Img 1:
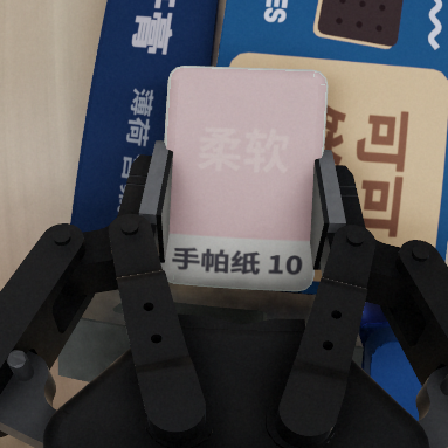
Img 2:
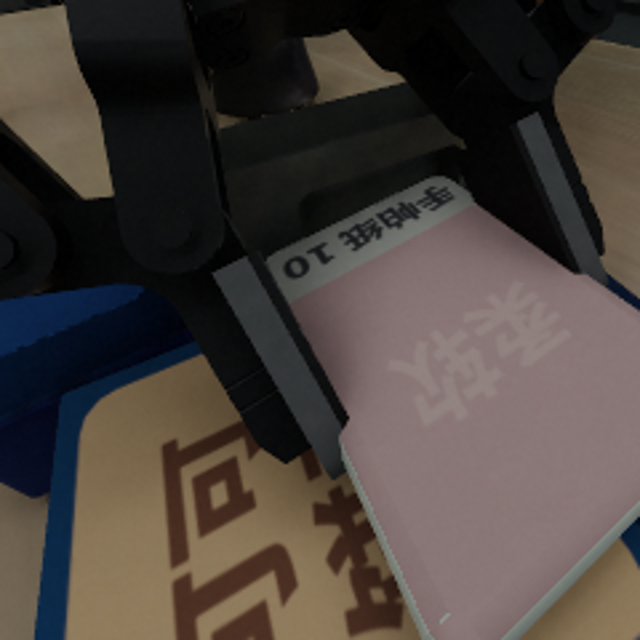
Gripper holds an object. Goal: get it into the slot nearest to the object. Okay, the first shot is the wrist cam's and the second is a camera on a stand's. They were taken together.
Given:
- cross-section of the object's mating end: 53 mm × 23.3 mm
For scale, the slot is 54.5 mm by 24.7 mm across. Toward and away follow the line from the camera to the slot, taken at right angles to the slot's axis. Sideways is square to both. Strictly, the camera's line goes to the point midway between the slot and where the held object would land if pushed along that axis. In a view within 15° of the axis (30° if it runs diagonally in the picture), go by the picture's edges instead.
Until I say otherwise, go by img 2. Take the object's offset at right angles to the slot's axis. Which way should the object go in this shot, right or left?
It should go right.
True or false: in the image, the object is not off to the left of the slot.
False
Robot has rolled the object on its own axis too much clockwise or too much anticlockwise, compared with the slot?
anticlockwise
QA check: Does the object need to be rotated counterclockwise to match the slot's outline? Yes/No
No
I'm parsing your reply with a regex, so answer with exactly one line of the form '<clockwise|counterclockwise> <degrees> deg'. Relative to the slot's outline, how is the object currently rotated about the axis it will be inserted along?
counterclockwise 7.4 deg
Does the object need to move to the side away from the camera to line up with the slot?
Yes
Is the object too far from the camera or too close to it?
Too close to the camera, by 9.5 mm.
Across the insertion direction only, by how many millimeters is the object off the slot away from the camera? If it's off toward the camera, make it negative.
-9.5 mm
